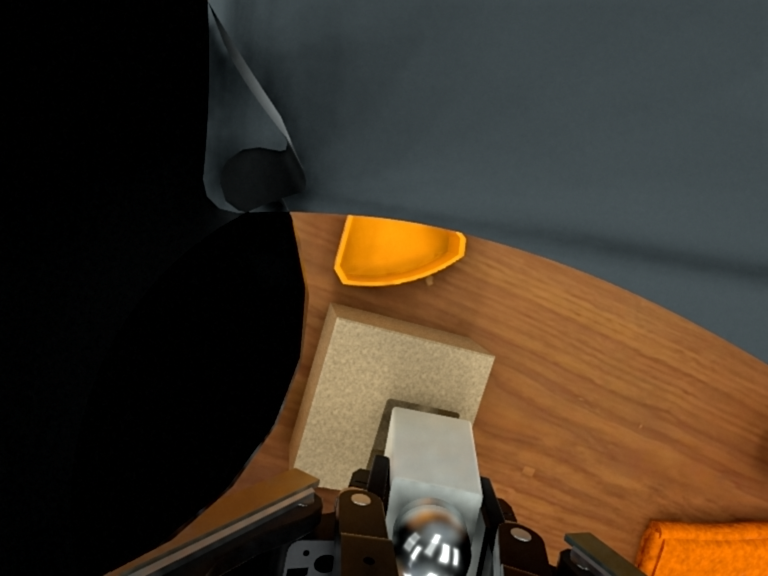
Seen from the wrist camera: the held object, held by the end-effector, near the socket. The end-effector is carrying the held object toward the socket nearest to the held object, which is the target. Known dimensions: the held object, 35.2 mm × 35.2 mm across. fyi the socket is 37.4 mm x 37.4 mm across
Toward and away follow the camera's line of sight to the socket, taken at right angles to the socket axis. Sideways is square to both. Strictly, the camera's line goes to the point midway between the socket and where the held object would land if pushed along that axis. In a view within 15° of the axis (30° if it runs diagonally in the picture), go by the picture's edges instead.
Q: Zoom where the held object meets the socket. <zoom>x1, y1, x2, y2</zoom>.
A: <zoom>290, 276, 590, 576</zoom>
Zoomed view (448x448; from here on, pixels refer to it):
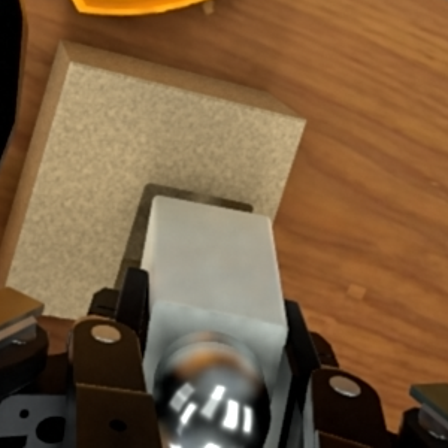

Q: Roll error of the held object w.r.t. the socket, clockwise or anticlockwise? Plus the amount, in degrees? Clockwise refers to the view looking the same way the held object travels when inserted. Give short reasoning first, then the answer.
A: Across its leading end, its midline runs from (144, 249) to (260, 272)
Matched to the socket, that would run from (145, 243) to (258, 279)
So it's rolled about 7° anticlockwise
So: 7° anticlockwise

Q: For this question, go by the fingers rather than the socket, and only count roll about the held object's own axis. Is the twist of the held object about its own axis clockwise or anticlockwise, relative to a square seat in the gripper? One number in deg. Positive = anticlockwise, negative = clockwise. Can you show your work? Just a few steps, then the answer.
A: Across its leading end, its midline runs from (144, 249) to (260, 272)
Square in the fingers, that would run from (144, 249) to (260, 273)
So it's rolled about 1° anticlockwise
So: 1

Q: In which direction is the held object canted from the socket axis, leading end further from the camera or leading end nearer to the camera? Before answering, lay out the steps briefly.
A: Leading end at (201, 261)
50 mm back along its center line: (206, 351)
If it were straight, that would be at (263, 370)
The difference has a component of 40.1 px nearer to the camera
At about 3.73 px/mm, that's 40.1 / 3.73 = 10.8 mm
Its tail end leans asin(10.8 / 50) = 12° that way, so its leading end points further from the camera
So: further

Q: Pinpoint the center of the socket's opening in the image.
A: (184, 248)

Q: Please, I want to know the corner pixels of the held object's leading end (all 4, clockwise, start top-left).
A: (154, 193), (271, 215), (249, 328), (134, 305)

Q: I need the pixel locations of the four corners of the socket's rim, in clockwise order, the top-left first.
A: (145, 181), (255, 204), (220, 311), (111, 292)

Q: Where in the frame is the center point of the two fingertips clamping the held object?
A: (204, 325)

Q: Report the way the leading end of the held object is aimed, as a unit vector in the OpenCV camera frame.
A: [0.07, -0.06, 1.00]

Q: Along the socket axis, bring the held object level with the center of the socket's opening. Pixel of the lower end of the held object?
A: (190, 241)

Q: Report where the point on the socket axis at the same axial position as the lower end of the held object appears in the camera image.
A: (194, 268)
